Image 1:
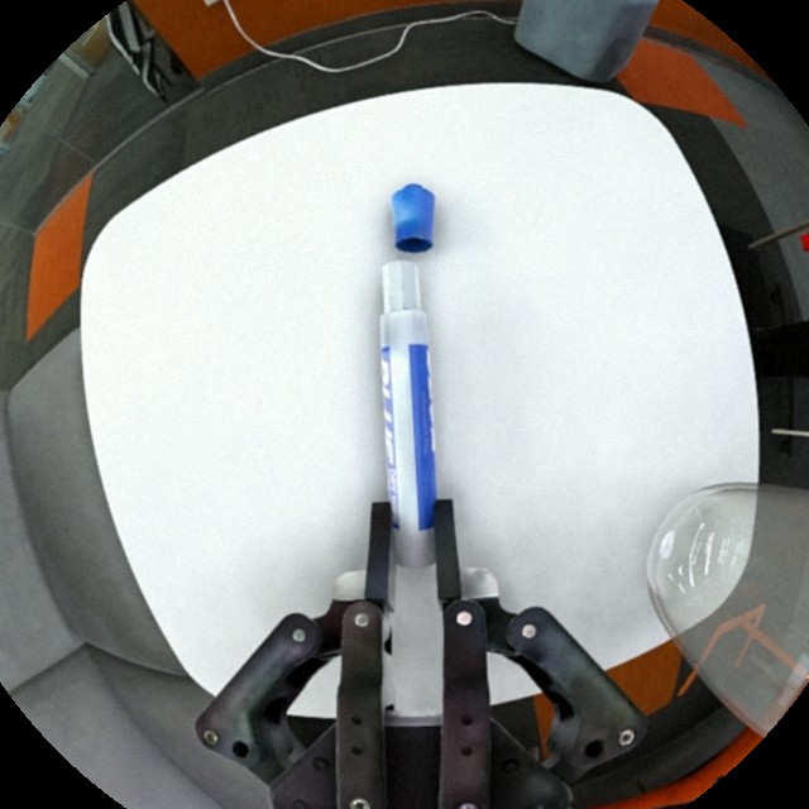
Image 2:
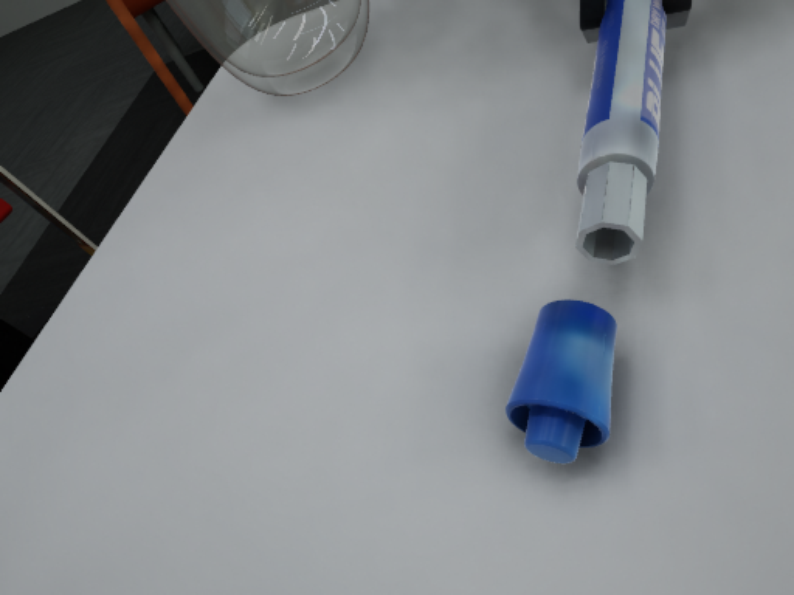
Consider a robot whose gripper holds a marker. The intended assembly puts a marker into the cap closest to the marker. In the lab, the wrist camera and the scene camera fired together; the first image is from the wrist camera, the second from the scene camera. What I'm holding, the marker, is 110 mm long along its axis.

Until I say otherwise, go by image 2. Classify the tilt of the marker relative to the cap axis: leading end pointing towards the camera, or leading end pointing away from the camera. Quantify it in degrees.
towards, 1.0°

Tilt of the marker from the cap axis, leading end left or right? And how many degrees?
right, 3.0°

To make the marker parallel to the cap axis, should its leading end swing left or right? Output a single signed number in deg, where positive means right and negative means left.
-3.0

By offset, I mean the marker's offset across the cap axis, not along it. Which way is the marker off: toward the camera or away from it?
Toward the camera, 10.2 mm.

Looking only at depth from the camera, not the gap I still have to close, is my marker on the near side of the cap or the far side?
It's on the near side.

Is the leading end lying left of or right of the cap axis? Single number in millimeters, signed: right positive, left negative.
3.0
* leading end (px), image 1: [400, 266]
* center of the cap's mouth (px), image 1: [413, 245]
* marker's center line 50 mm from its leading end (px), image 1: [407, 402]
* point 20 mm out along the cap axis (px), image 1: [414, 290]
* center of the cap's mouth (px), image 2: [576, 322]
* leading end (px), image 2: [607, 244]
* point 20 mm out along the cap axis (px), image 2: [591, 250]
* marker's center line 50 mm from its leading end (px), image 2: [624, 99]
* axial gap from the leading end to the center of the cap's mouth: 13.4 mm
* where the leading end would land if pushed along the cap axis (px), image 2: [597, 296]
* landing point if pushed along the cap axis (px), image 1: [400, 235]
